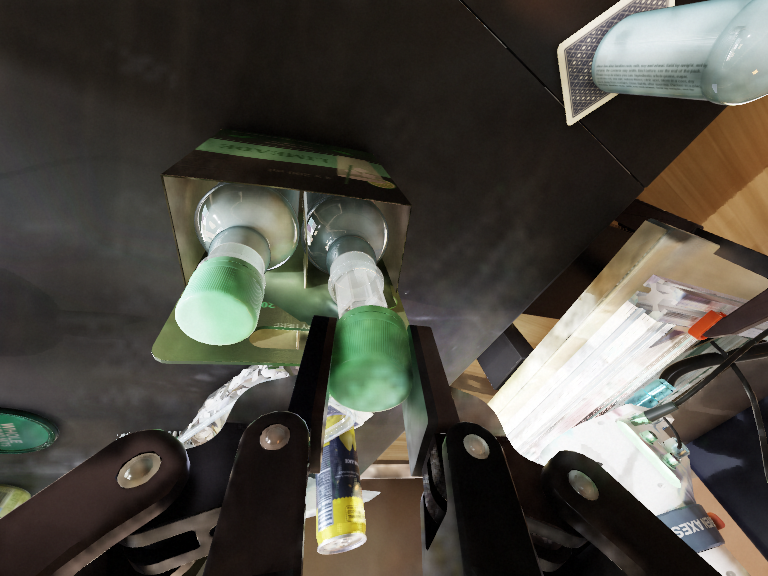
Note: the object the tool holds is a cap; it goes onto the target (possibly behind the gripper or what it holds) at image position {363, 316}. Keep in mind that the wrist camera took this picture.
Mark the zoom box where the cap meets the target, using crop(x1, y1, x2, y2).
crop(220, 230, 430, 440)
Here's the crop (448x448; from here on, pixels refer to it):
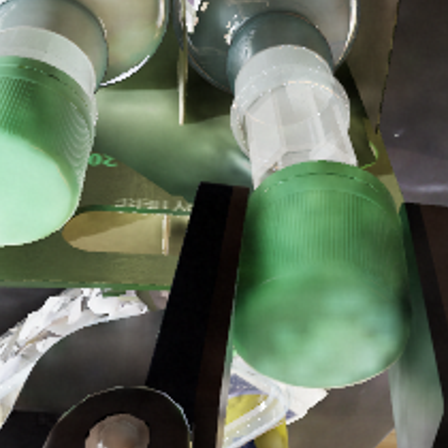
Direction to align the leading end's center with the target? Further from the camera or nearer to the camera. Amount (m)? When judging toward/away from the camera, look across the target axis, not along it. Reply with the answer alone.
0.005 m further
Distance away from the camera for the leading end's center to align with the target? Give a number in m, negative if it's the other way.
0.005
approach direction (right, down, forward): [-0.20, -0.59, 0.78]
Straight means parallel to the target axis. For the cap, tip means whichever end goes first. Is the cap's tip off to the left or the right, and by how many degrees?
The right, 9°
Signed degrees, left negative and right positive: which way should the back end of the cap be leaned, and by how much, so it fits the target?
+9°
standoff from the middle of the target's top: 0.014 m
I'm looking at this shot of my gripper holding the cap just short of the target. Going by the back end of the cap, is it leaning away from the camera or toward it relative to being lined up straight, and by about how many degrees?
Toward the camera, 6°
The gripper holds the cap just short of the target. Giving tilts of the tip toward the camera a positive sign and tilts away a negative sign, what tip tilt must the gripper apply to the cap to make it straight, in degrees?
+6°
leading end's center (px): x=321, y=220
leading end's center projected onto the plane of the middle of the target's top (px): x=308, y=163
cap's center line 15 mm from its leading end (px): x=321, y=292
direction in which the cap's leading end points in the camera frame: [-0.03, -0.54, 0.84]
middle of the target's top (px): x=306, y=184
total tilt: 11°
